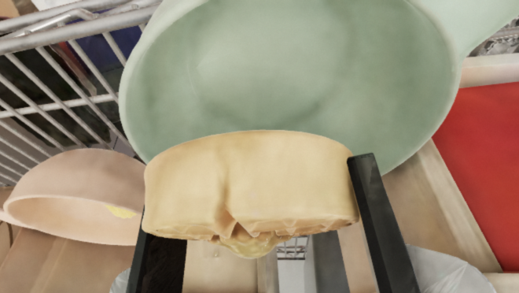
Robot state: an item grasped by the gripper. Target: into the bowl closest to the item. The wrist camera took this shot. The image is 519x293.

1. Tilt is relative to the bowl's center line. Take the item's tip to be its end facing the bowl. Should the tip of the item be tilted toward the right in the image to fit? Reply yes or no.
yes
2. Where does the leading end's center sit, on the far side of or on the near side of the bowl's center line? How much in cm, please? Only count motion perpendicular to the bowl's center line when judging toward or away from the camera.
0.17 cm to the near side
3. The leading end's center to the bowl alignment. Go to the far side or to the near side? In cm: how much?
0.17 cm to the far side
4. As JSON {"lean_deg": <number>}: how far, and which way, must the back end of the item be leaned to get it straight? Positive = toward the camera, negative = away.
{"lean_deg": 14}
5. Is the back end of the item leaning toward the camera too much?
No
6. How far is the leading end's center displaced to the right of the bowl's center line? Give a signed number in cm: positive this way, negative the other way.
-1.04
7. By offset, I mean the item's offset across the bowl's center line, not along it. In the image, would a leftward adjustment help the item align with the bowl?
No
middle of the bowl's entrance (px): [271, 146]
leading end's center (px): [246, 171]
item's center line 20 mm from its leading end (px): [249, 225]
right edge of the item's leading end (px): [344, 164]
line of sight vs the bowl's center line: 53 deg
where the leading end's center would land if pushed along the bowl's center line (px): [246, 145]
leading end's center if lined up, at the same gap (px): [273, 172]
